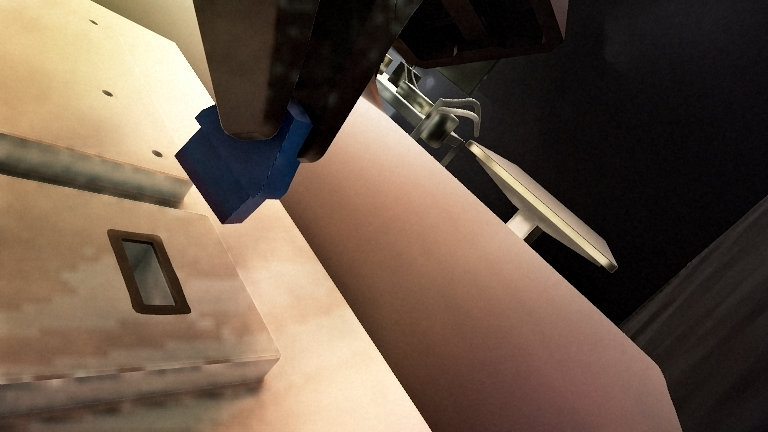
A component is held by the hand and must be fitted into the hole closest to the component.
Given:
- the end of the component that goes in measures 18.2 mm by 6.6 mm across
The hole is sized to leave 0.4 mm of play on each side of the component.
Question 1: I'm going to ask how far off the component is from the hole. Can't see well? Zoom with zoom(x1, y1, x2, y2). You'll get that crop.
zoom(50, 30, 370, 350)
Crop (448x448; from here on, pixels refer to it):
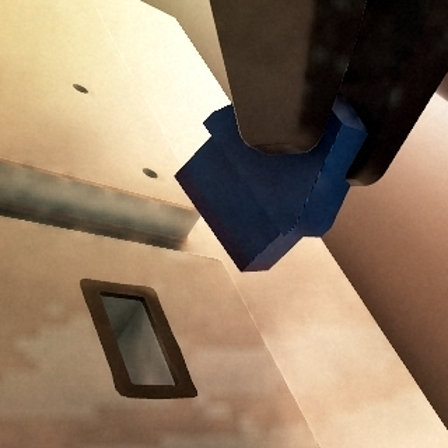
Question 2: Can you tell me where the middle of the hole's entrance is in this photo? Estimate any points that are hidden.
[138, 337]
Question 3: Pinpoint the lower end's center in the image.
[221, 223]
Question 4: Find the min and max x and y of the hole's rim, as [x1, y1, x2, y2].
[97, 290, 181, 385]
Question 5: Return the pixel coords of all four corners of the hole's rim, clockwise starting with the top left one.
[97, 290], [144, 296], [181, 385], [131, 384]
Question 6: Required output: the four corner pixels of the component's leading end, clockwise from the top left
[173, 175], [204, 179], [268, 270], [240, 272]
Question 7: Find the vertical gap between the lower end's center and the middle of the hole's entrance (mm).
21.7
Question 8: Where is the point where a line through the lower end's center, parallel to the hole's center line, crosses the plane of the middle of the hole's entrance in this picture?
[151, 326]
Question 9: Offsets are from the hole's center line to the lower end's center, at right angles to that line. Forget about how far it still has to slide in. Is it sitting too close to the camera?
No
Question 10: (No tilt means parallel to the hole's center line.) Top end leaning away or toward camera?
toward
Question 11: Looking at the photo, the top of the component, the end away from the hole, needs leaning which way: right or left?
left
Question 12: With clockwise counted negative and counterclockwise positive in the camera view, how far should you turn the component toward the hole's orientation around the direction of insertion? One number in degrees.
-20°
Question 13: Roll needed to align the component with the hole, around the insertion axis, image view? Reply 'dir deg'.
cw 20
